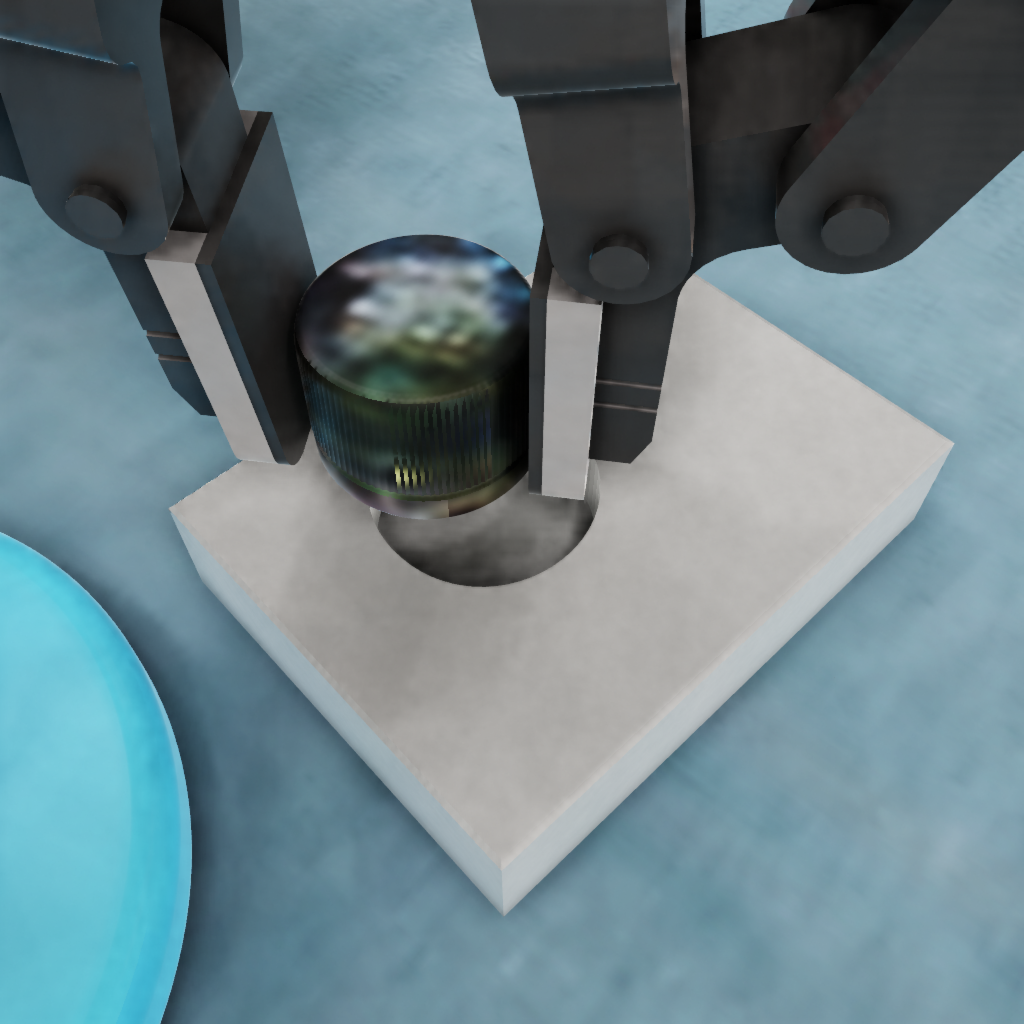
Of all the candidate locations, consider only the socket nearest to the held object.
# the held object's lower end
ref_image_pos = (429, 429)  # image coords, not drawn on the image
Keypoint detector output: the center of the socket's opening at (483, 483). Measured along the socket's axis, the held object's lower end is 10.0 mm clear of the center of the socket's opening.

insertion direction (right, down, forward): [0.00, 0.58, 0.81]
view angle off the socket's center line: 37°
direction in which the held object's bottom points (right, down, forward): [0.00, 0.61, 0.79]
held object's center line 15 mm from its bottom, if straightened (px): (420, 348)
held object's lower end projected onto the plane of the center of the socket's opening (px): (434, 476)

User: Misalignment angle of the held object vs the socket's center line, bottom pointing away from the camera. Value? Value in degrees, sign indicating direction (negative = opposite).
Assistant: -2

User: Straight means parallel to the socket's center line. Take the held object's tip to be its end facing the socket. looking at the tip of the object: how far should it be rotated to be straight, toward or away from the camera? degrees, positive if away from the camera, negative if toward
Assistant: +2°

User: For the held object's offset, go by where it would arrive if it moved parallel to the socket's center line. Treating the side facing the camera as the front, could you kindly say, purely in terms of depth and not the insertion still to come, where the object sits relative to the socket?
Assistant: Behind it

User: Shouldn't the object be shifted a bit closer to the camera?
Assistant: Yes
